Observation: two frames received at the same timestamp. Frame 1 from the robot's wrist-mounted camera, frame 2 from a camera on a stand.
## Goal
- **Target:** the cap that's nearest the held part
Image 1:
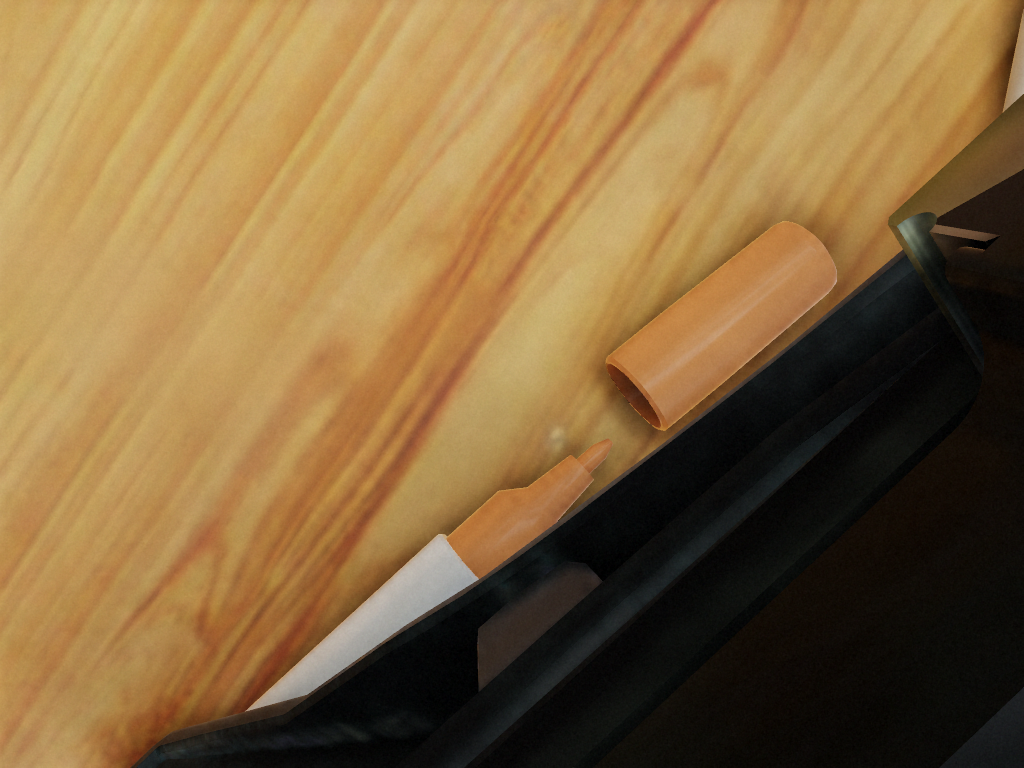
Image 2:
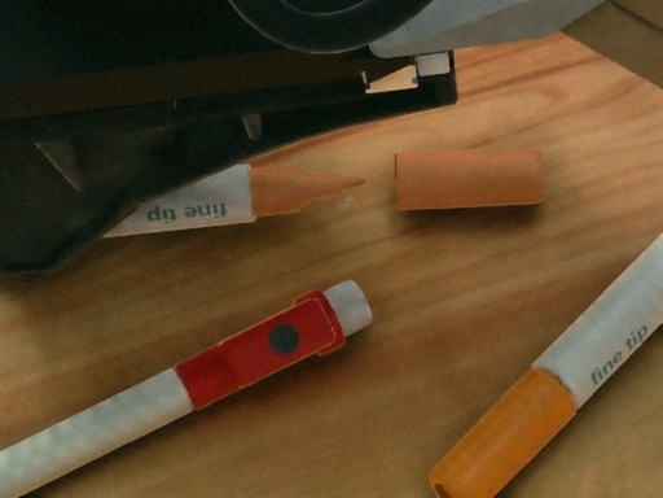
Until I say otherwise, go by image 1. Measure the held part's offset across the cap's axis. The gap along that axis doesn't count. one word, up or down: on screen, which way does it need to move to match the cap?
up
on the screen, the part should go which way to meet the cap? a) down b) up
b
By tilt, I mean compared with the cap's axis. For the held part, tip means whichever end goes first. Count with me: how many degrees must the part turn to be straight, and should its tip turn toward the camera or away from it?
3 degrees, away from the camera.
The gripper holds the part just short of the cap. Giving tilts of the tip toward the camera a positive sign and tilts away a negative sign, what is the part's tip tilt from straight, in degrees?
+3°
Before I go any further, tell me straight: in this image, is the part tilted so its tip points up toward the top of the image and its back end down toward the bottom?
Yes
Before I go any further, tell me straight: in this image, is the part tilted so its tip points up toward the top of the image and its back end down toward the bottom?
Yes
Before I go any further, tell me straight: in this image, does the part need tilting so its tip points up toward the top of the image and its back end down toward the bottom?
No
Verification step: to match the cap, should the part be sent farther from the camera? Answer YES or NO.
YES
